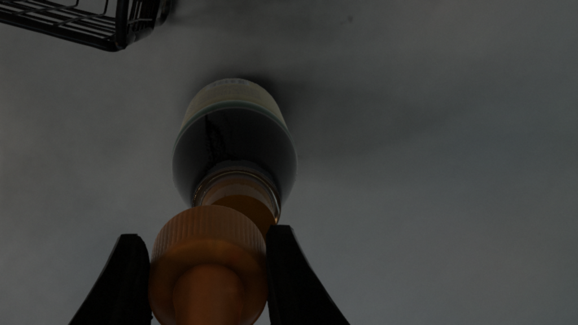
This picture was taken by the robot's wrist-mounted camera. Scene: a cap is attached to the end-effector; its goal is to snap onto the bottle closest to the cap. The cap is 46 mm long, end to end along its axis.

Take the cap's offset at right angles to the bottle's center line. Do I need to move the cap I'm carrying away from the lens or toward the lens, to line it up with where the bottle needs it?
I need to move it away from the lens.
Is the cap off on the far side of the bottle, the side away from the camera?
No
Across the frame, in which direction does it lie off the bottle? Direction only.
left
